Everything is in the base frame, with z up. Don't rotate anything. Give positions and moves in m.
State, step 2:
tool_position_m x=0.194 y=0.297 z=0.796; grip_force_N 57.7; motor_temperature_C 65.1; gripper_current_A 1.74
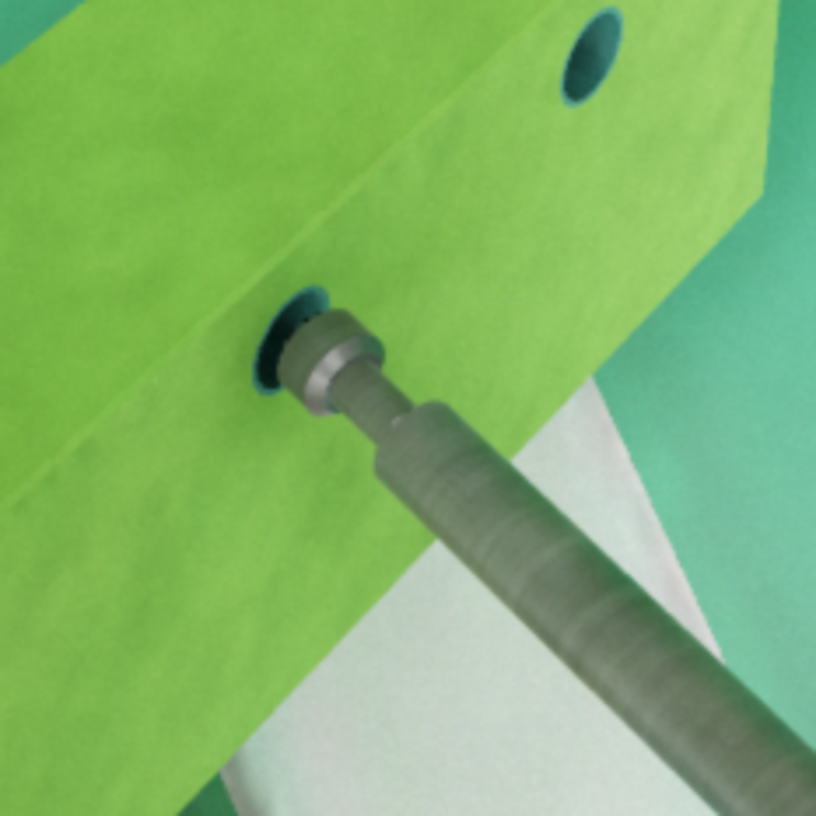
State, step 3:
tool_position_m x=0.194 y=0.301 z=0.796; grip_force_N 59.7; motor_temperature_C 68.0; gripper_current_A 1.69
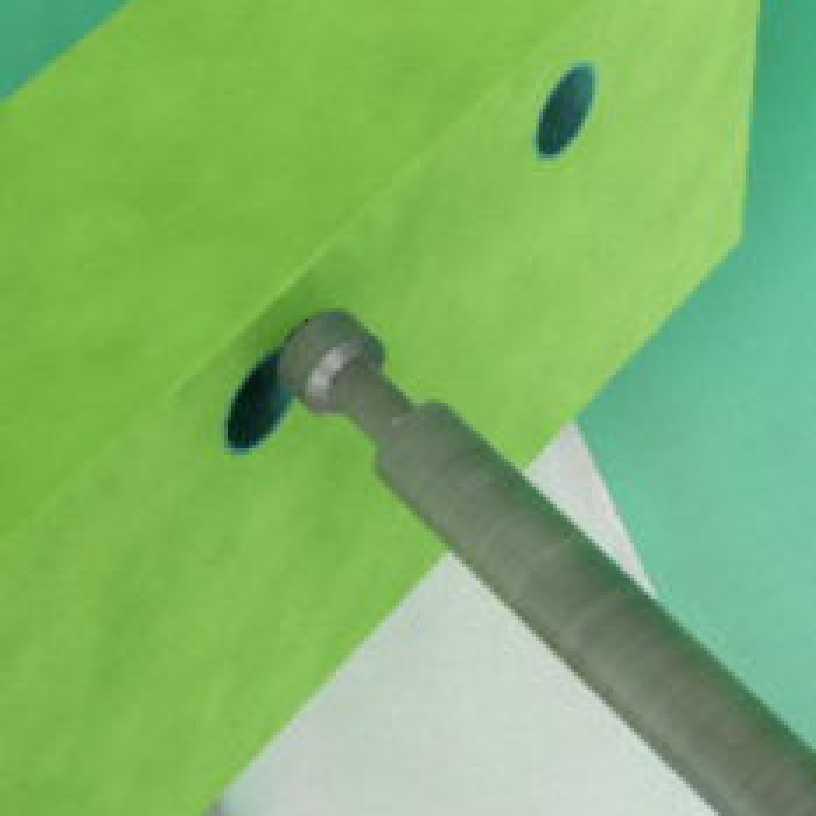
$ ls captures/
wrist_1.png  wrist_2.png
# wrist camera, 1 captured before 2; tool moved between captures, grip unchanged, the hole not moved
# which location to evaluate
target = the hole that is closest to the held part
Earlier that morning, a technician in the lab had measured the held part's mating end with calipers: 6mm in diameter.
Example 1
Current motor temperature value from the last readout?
68.0 C

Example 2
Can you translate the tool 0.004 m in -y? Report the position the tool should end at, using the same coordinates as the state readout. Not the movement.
x=0.194 y=0.297 z=0.796
